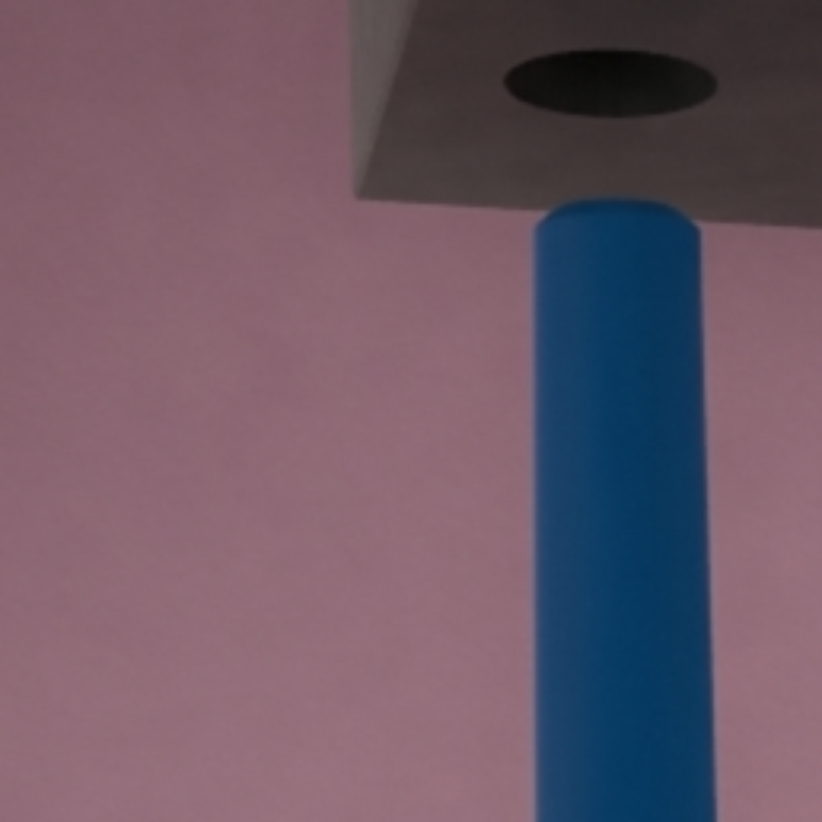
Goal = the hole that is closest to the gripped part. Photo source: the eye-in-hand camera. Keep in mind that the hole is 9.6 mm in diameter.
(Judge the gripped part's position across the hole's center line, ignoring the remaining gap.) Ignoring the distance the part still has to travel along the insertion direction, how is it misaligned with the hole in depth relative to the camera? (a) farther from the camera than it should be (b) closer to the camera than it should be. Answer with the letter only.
a
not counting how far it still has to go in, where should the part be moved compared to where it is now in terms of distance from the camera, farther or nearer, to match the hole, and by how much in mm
nearer, 2 mm
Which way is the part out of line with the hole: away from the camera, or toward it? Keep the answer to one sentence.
It is out of line away from the camera.
